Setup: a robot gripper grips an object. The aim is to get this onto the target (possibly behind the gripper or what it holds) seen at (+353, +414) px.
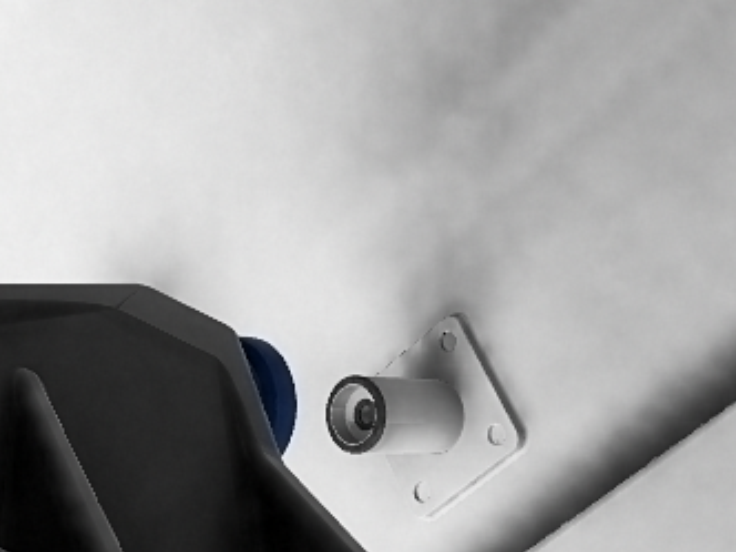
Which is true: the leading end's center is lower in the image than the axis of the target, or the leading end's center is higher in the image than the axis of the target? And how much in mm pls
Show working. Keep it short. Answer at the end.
Leading end at (248, 407), target at (353, 414)
Gap along the axis ≈ 11.9 mm
Pushed straight on, it lands at (321, 409)
Its miss has a component of 4.5 px up in the image
Scale that way ≈ 9.32 px/mm
Offset = 4.5 / 9.32 = 0.5 mm
Final answer: Higher, 0.5 mm
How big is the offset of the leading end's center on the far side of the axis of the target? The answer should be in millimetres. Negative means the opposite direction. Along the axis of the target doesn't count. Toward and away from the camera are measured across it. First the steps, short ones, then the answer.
Leading end at (248, 407), target at (353, 414)
Gap along the axis ≈ 11.9 mm
Pushed straight on, it lands at (321, 409)
Its miss has a component of 31.7 px away from the camera
Scale that way ≈ 6.94 px/mm
Offset = 31.7 / 6.94 = 4.6 mm
Final answer: 4.6
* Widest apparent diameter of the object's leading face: 142 px
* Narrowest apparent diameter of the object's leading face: 100 px
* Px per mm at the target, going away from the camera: 7.1
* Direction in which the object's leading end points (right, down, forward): [0.66, 0.21, 0.72]
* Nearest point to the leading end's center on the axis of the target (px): (280, 412)
